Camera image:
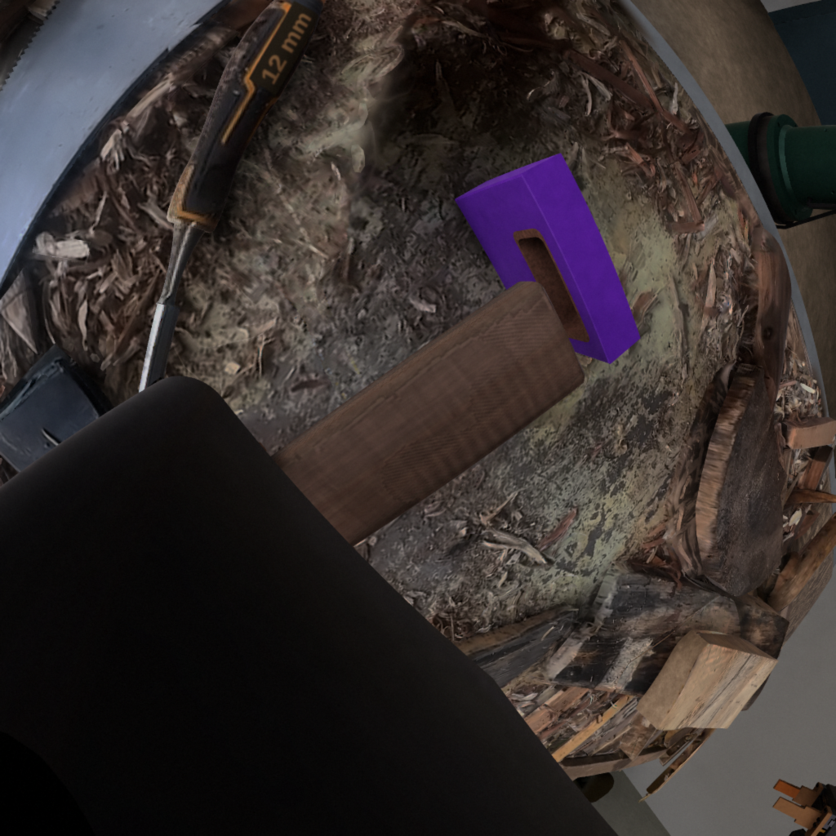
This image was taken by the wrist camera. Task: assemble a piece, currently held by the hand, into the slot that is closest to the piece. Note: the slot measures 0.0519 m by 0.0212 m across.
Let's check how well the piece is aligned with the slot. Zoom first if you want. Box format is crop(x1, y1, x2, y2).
crop(270, 100, 780, 610)
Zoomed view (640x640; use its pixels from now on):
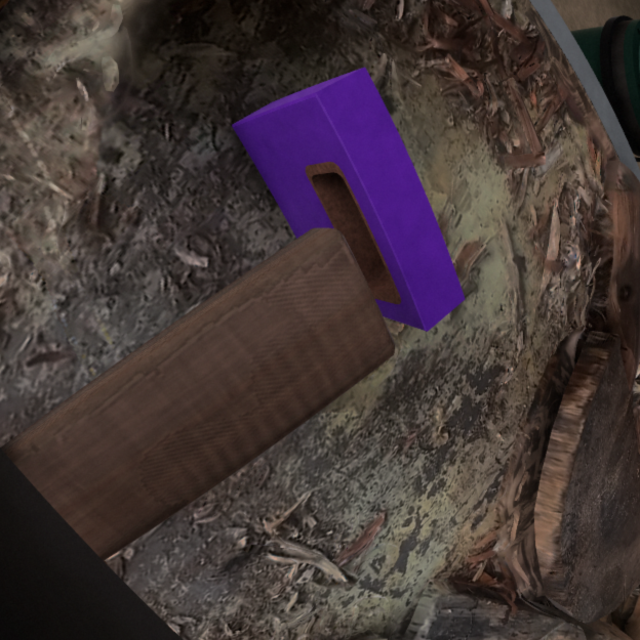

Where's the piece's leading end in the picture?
(360, 288)

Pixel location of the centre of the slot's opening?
(354, 235)

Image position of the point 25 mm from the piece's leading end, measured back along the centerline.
(300, 331)

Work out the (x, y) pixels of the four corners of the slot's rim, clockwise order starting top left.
(308, 174), (339, 171), (398, 297), (365, 288)

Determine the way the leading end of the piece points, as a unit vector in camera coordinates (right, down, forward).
[0.82, -0.58, 0.02]

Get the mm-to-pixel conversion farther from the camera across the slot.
1.2

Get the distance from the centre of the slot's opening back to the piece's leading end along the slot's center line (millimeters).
19.9

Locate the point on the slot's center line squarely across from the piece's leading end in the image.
(314, 263)

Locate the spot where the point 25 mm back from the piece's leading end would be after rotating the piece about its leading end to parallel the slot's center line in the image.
(301, 332)

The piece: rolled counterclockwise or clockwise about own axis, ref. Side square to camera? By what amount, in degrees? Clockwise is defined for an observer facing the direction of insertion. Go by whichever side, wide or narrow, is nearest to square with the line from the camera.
24 degrees clockwise

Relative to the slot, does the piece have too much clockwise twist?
No.

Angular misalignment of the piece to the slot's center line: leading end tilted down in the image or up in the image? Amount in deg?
1 degree down

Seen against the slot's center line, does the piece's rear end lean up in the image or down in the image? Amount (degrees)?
1 degree up

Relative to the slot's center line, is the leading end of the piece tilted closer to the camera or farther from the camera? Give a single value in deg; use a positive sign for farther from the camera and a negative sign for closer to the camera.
-1

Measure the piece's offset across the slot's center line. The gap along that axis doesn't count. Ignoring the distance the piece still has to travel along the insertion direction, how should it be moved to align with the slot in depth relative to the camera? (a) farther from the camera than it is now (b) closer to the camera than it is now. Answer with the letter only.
a

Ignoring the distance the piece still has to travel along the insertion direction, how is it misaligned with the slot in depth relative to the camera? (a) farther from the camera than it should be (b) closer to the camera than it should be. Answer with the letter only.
b

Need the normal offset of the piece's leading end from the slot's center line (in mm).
24.3
